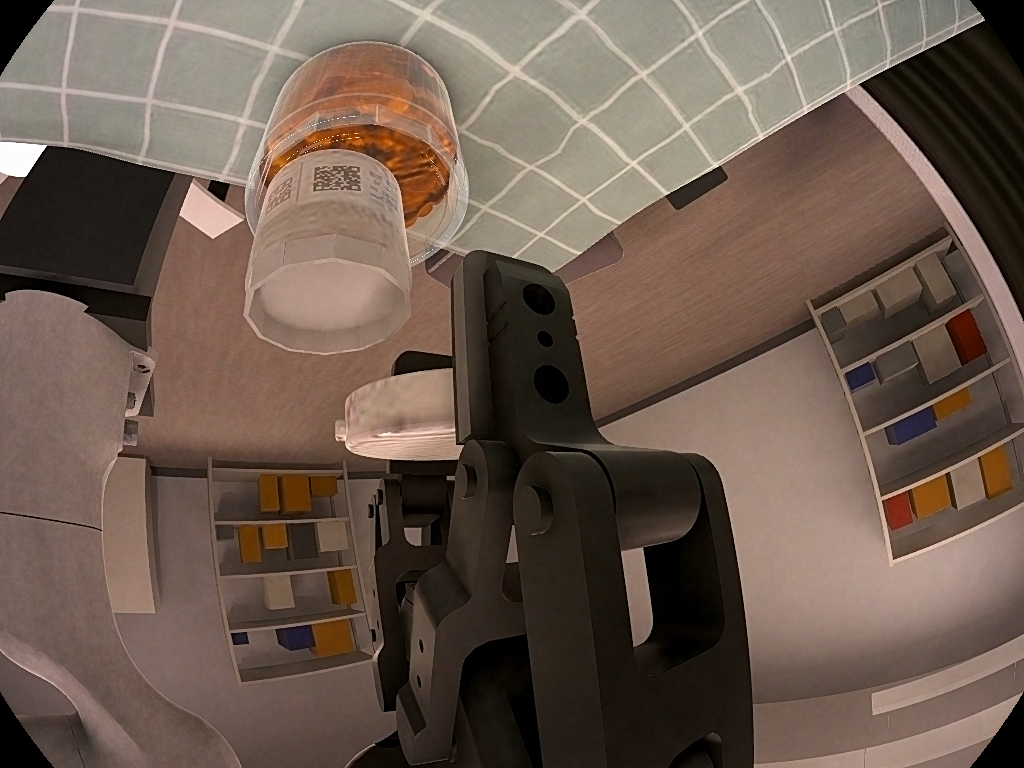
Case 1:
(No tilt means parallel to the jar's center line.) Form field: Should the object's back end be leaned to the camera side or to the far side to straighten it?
The back end should be leaned 6° to the camera side.
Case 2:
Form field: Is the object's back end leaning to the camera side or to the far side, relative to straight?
The back end leans 6° to the far side.
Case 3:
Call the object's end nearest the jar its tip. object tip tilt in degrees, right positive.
6
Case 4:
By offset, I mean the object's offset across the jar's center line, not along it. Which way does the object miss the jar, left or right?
right
